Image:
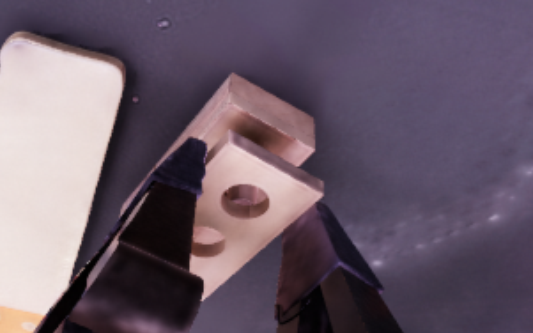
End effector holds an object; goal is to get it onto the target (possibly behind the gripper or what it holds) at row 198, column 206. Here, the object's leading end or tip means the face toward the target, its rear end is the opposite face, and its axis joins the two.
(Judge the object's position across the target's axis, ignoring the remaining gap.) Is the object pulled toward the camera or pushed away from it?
pulled

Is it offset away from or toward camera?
Toward
